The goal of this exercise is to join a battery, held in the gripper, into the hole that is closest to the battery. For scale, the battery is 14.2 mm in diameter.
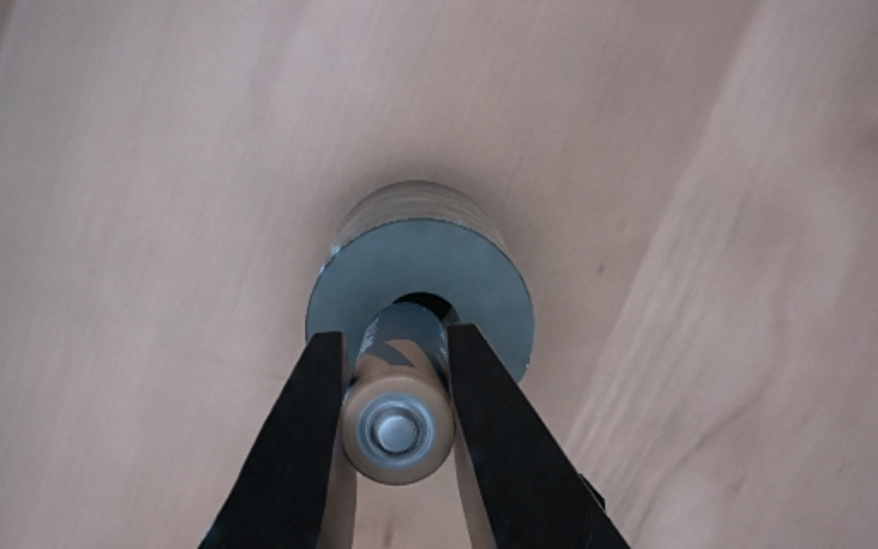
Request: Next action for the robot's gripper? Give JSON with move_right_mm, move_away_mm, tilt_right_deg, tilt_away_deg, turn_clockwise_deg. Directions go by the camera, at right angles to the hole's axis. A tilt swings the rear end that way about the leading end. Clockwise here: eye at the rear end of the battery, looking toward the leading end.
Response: {"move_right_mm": 2.7, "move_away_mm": 0.2, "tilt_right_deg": 1, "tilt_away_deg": 5, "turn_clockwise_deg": 0}

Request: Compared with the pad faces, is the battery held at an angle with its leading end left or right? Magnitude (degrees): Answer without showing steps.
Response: right, 0.4°

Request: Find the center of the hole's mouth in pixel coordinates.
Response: (420, 332)

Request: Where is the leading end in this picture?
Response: (405, 342)

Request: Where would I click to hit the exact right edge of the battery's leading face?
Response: (446, 341)

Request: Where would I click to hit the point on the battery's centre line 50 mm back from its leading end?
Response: (396, 433)

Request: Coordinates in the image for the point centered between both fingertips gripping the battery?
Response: (397, 353)

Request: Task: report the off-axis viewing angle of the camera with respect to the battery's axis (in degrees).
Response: 12.5°

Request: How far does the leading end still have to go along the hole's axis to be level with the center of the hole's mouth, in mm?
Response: 6.1 mm

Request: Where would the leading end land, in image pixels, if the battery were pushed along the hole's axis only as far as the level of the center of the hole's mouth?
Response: (405, 331)
